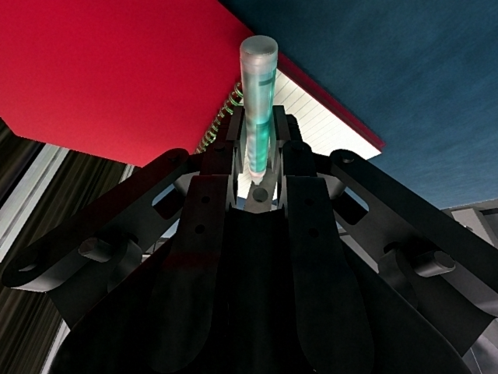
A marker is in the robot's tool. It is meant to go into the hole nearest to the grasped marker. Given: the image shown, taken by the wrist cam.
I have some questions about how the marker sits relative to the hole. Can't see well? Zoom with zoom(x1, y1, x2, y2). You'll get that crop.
zoom(210, 120, 310, 220)
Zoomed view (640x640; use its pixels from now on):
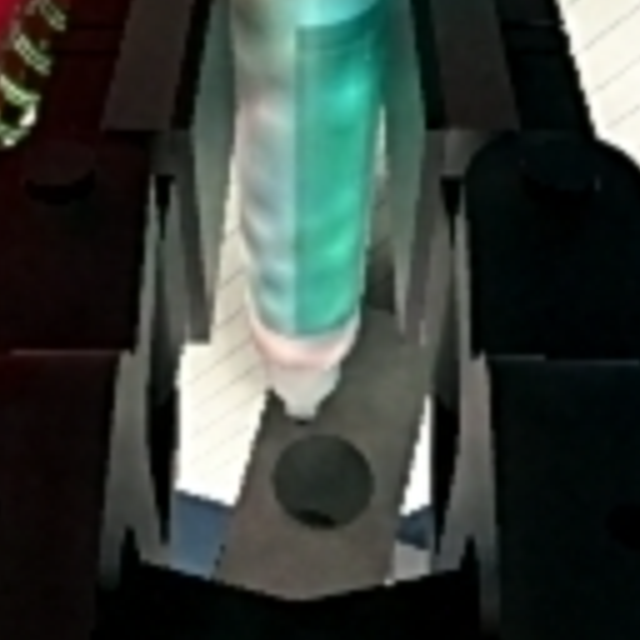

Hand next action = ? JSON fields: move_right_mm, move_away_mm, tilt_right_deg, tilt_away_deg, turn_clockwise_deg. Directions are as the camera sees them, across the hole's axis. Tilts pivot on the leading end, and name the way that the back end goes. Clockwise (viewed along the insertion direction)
{"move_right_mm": 5.9, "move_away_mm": -7.6, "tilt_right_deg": 4, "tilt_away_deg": 0, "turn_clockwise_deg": 0}
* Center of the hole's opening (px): [323, 481]
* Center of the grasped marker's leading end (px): [301, 421]
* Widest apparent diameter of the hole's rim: 103 px
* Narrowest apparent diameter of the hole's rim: 93 px
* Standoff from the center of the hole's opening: 6 mm
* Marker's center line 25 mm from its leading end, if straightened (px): [314, 351]
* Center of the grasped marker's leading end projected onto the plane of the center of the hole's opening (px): [299, 436]
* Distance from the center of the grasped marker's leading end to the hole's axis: 10 mm
